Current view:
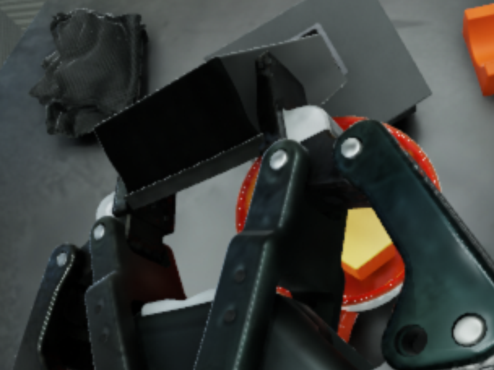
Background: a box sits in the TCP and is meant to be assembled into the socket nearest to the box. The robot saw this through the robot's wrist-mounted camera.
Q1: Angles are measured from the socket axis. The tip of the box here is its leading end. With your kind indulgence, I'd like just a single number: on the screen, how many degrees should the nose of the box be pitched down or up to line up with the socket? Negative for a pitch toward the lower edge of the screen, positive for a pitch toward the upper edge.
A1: -3°
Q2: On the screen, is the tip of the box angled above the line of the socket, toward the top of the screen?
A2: Yes
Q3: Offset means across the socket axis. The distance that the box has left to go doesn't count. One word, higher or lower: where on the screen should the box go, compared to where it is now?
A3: higher
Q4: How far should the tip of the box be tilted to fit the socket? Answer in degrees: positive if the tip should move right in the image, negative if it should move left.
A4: -14°
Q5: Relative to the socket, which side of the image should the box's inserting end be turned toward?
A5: Left
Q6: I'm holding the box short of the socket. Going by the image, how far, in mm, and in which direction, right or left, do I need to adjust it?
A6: 2.6 mm, left
